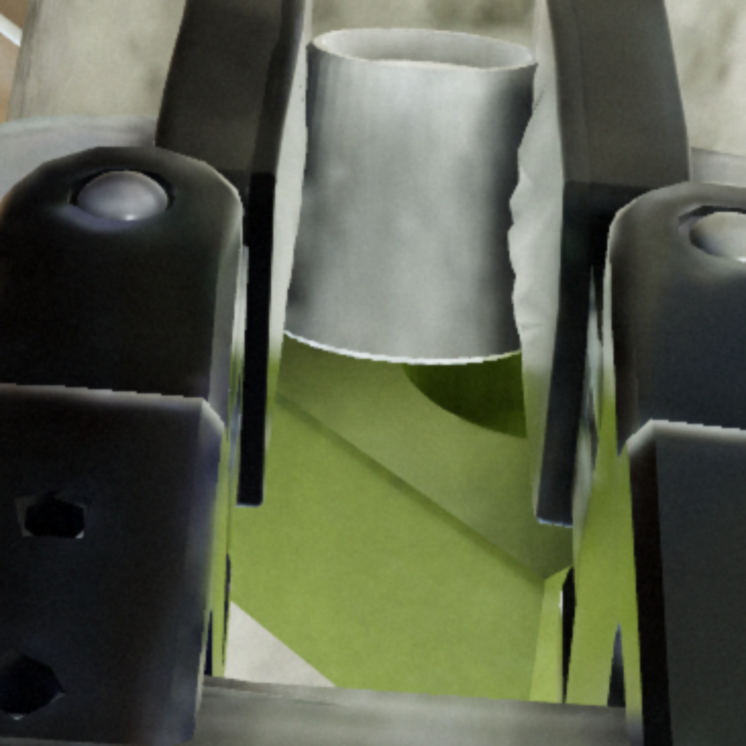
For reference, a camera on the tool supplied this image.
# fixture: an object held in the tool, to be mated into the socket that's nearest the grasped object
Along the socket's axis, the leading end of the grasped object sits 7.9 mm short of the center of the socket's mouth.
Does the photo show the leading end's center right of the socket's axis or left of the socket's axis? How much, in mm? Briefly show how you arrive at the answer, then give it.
Leading end at (405, 324), socket at (544, 360)
Gap along the axis ≈ 7.9 mm
Pushed straight in, it lands at (394, 428)
Its miss has a component of 140.9 px left
Scale that way ≈ 14.95 px/mm
Offset = 140.9 / 14.95 = 9.4 mm
=> 9.4 mm left
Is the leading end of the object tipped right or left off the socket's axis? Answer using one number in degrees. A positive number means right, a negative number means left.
3
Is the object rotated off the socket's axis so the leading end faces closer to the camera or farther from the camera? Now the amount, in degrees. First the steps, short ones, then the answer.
If it were straight, the object would be seen about 59° from end-on
It's seen about 74° from end-on
Its back end leans 74 - 59 = 15° farther from the camera, so its leading end points closer to the camera
=> 15° closer
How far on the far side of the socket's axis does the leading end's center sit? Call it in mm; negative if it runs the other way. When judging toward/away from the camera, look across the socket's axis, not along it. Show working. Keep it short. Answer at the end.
Leading end at (405, 324), socket at (544, 360)
Gap along the axis ≈ 7.9 mm
Pushed straight in, it lands at (394, 428)
Its miss has a component of 88.1 px closer to the camera
Scale that way ≈ 8.15 px/mm
Offset = 88.1 / 8.15 = 10.8 mm
=> -10.8
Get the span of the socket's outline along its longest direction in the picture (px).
296
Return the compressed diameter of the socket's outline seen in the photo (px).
153
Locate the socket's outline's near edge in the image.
(538, 443)
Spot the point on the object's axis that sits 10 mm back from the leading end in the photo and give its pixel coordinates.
(415, 171)
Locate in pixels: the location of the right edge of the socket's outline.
(691, 380)
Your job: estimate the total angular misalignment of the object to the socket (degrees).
15
